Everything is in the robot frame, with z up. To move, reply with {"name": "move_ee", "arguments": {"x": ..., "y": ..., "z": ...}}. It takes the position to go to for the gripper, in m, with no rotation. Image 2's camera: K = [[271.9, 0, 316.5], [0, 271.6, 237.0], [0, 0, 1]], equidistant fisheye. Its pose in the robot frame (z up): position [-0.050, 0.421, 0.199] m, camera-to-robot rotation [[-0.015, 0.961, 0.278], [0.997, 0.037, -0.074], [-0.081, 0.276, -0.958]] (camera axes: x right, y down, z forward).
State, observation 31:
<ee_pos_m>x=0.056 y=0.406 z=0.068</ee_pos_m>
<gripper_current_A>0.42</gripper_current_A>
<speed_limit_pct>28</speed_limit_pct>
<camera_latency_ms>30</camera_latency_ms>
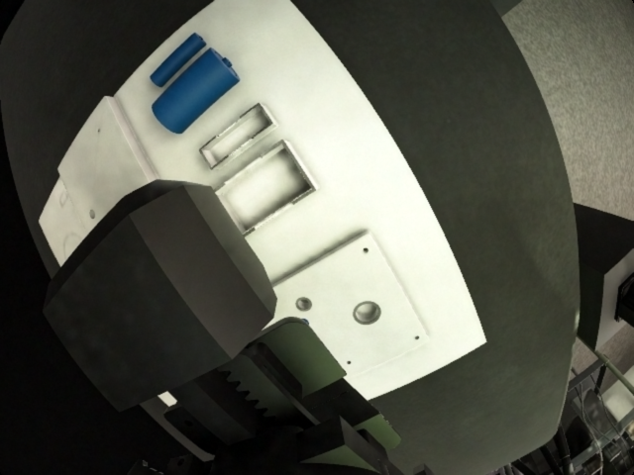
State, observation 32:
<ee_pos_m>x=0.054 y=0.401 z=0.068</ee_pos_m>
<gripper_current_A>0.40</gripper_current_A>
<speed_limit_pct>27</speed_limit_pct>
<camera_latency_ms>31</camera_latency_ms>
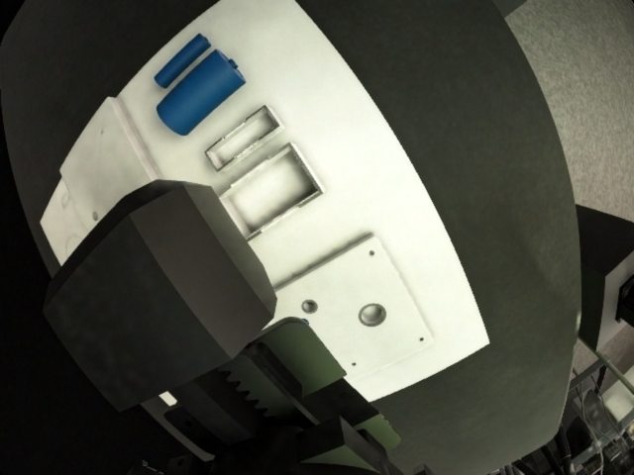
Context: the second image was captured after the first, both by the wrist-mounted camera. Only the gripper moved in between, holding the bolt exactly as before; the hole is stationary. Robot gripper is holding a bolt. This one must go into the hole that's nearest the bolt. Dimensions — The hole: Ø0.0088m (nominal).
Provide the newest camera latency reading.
31 ms
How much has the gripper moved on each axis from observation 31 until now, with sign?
x=-0.002 y=-0.005 z=0.000
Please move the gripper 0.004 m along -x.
{"name": "move_ee", "arguments": {"x": 0.050, "y": 0.401, "z": 0.068}}
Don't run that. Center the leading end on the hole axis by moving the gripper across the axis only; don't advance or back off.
{"name": "move_ee", "arguments": {"x": 0.059, "y": 0.402, "z": 0.068}}
